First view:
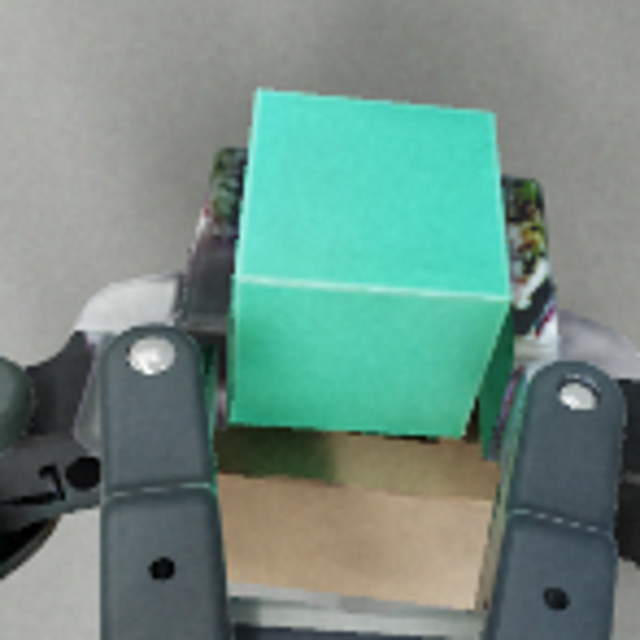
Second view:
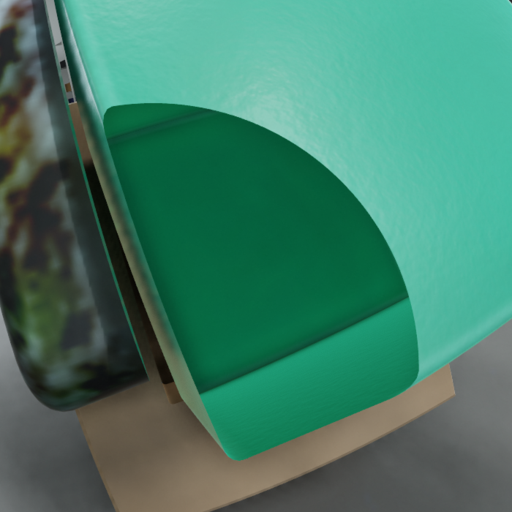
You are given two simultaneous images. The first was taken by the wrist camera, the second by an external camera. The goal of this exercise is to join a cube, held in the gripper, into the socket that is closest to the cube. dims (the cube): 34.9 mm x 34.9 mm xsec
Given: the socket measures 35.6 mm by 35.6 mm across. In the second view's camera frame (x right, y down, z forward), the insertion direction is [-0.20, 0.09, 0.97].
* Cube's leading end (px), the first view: (349, 335)
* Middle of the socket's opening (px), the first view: (347, 343)
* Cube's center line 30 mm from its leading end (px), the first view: (371, 211)
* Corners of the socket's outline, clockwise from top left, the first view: (254, 254), (455, 281), (454, 446), (220, 417)
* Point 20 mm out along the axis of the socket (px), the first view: (362, 256)
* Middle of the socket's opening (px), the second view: (254, 240)
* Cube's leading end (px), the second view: (257, 218)
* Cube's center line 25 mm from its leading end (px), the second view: (333, 111)
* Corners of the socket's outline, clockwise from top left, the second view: (95, 154), (320, 108), (392, 321), (169, 405)
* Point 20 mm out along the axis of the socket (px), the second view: (310, 202)
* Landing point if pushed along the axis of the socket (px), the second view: (249, 226)
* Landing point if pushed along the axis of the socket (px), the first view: (346, 353)

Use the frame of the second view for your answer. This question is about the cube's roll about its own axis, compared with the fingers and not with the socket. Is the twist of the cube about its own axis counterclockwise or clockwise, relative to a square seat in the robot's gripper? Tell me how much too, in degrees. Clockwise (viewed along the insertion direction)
Counterclockwise, 2°

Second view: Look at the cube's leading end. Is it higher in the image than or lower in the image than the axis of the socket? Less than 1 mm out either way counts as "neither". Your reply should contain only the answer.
Higher

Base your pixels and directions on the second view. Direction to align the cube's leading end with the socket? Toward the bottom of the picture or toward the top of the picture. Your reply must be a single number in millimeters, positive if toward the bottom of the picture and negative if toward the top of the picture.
2

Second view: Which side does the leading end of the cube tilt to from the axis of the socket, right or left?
Right

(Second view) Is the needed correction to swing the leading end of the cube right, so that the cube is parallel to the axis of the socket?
No

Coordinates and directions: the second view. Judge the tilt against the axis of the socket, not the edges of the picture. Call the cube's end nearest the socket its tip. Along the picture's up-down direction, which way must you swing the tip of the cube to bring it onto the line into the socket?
Upward

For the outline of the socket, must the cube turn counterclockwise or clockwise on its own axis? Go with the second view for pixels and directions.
Clockwise

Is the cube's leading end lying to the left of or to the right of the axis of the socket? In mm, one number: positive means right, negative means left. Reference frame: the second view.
-1

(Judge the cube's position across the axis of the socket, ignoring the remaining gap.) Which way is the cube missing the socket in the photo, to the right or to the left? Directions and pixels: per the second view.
It's missing it to the left.
